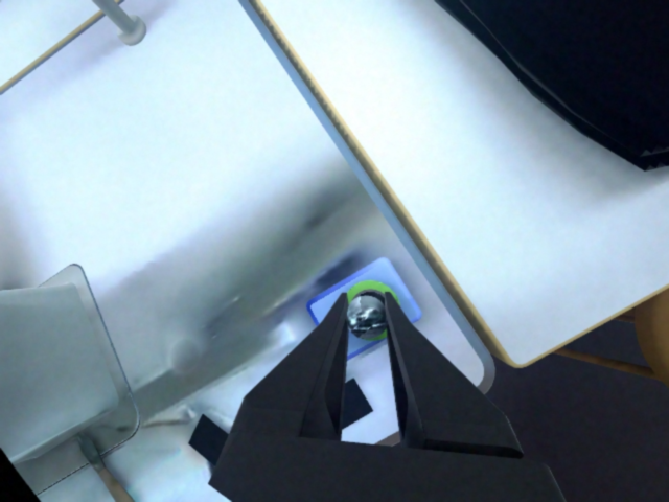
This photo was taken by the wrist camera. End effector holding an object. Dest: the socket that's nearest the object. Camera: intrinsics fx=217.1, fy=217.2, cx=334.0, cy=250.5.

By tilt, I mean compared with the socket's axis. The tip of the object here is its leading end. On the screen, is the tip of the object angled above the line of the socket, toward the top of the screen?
Yes
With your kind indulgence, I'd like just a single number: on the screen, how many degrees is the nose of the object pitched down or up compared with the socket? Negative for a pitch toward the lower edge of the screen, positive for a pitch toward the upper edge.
+20°
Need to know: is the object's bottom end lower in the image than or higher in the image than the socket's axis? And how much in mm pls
0 mm
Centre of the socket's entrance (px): (370, 310)
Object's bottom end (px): (366, 312)
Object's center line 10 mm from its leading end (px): (366, 322)
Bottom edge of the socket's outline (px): (371, 329)
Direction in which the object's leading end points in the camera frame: [0.14, -0.25, 0.96]
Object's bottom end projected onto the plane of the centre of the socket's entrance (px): (366, 309)
